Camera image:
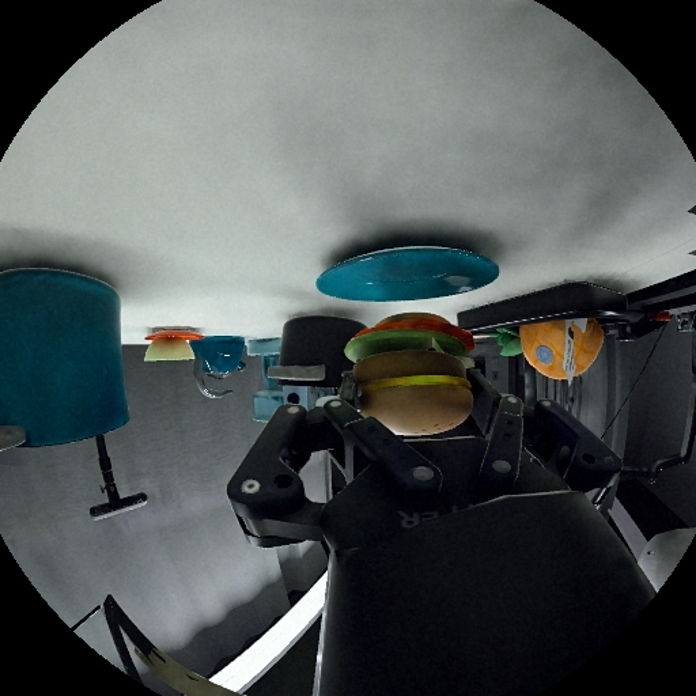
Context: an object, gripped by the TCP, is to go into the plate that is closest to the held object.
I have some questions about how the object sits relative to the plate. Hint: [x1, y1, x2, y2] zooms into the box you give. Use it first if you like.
[240, 200, 560, 520]
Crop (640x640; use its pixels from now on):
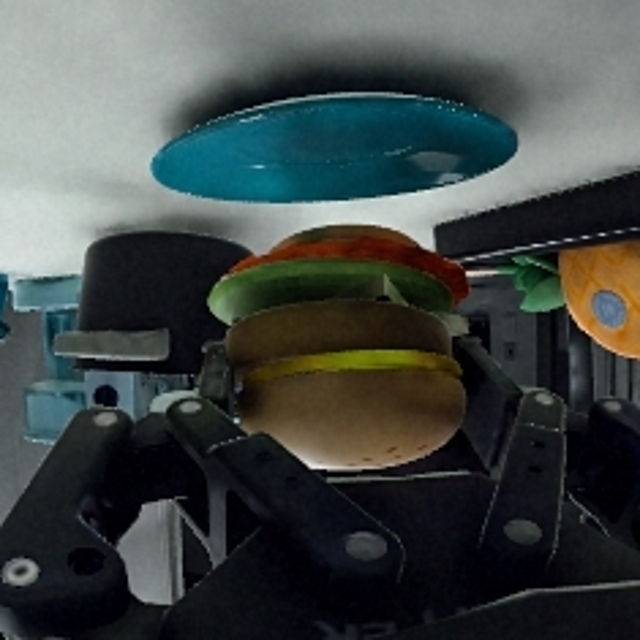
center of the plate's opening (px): (334, 168)
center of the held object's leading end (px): (344, 256)
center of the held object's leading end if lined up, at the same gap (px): (341, 247)
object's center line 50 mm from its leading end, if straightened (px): (351, 410)
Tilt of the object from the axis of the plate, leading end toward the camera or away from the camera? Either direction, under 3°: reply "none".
away
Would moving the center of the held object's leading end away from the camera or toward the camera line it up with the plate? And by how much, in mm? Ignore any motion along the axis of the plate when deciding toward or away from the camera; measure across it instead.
Can't tell exactly from this view: somewhere between 34.0 mm toward and 20.0 mm toward. A closer look or another angle would help.
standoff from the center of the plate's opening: 21.7 mm
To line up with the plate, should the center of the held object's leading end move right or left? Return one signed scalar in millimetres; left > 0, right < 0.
0.6
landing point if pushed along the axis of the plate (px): (339, 190)
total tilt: 19°
